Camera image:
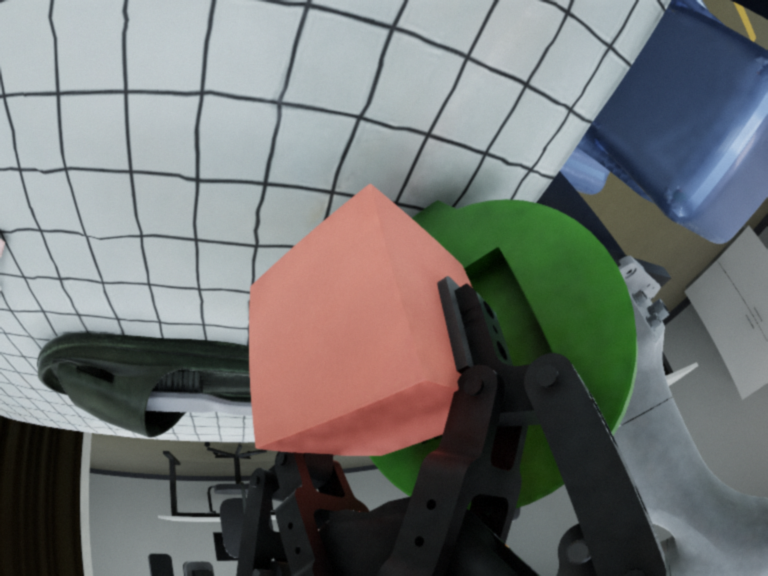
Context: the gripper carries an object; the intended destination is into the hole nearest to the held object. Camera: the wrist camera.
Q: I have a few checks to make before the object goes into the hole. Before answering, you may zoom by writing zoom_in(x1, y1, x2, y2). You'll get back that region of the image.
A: zoom_in(320, 140, 730, 550)
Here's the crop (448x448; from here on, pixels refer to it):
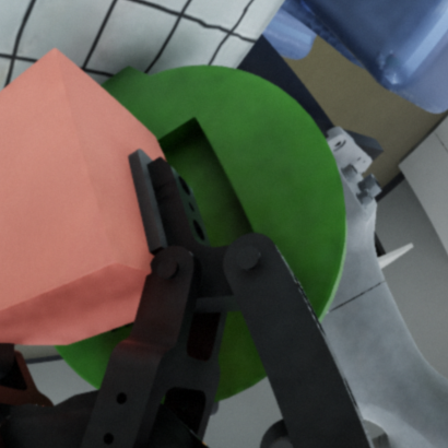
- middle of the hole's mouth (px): [157, 223]
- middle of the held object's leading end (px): [114, 241]
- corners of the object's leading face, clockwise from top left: [40, 206], [157, 134], [217, 289], [67, 345]
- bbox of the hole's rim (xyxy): [75, 114, 267, 332]
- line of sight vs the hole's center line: 31°
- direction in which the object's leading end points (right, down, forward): [0.62, 0.35, 0.70]
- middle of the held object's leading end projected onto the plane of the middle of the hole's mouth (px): [131, 247]
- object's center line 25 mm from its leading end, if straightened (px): [75, 229]
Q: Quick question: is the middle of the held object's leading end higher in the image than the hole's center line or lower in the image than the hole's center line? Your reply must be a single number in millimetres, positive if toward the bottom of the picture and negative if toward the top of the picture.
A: +14
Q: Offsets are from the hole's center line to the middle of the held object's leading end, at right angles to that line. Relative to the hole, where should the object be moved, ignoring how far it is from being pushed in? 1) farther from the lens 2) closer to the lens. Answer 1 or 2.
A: 2
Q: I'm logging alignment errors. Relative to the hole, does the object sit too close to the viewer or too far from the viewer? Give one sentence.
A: It sits too far from the viewer.
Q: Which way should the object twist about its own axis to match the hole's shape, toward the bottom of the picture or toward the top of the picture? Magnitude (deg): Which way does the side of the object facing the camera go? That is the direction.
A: up, 1°
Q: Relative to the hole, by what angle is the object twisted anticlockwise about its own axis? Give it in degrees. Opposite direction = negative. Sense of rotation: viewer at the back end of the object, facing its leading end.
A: -1
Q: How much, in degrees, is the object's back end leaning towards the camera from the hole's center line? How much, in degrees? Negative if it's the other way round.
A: +1
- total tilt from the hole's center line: 2°
